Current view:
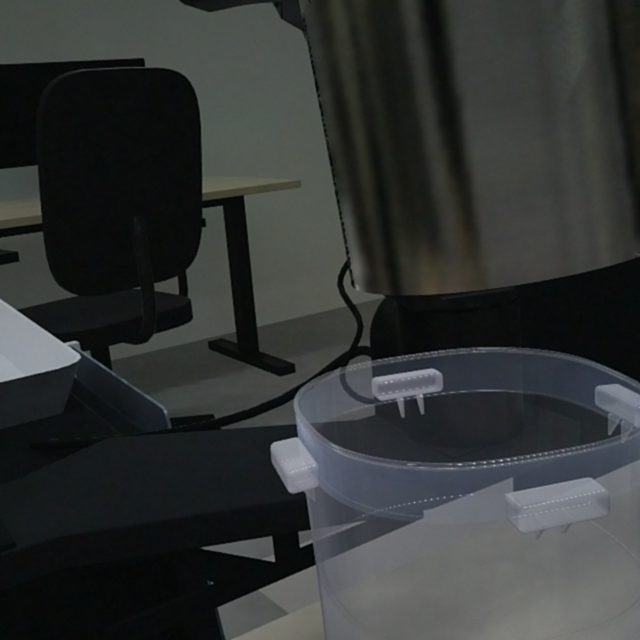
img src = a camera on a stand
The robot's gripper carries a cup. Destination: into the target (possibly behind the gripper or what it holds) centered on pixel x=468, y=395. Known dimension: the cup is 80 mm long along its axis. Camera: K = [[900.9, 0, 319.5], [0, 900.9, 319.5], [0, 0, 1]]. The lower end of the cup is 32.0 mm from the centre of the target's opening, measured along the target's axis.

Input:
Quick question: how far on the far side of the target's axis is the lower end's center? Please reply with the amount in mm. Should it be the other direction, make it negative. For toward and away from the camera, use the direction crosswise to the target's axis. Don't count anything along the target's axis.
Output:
0
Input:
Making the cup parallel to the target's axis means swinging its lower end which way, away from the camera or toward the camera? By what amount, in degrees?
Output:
away, 1 deg
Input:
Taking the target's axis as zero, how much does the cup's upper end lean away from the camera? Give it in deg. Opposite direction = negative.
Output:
1
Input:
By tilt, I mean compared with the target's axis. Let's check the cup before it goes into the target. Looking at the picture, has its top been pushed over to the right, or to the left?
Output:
Left
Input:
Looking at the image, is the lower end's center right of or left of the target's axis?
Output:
right
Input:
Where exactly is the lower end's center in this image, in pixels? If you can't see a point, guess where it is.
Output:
[507, 255]
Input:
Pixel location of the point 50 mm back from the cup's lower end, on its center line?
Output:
[472, 19]
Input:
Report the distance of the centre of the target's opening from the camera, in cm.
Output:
21.0 cm
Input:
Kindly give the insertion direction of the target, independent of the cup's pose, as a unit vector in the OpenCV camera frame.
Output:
[0.08, 0.97, 0.23]
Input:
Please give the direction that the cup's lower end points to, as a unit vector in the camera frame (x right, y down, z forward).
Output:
[0.19, 0.96, 0.20]
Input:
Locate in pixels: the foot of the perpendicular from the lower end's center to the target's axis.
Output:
[462, 257]
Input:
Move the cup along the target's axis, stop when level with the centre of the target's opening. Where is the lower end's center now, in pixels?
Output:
[512, 394]
